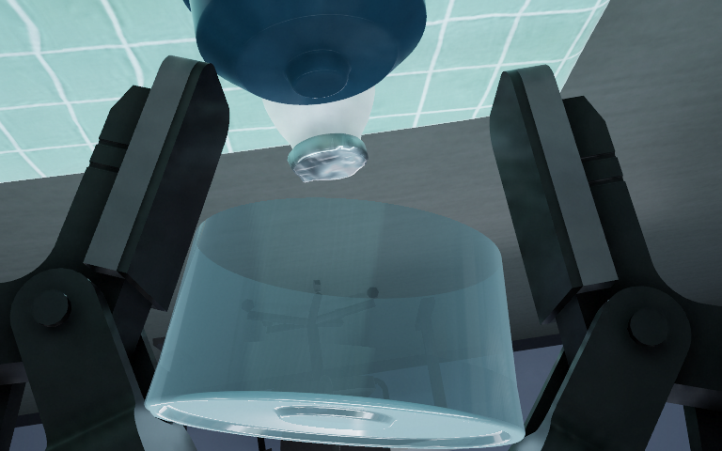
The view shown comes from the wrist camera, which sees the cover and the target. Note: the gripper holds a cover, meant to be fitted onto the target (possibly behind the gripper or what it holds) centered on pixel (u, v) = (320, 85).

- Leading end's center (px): [347, 256]
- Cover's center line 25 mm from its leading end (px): [335, 419]
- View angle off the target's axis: 60°
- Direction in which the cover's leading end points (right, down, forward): [0.07, -0.93, 0.36]
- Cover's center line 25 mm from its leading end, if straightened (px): [372, 417]
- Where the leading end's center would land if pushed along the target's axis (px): [319, 65]
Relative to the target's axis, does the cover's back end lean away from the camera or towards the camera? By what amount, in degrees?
Towards, 1°
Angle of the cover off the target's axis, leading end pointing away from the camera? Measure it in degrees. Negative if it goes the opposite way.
1
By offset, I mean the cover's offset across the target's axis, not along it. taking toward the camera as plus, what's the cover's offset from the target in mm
+7 mm
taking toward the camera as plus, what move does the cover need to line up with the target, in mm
-7 mm
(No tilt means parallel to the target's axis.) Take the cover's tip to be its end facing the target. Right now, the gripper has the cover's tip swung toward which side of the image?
Right
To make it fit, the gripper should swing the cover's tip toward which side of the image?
Left
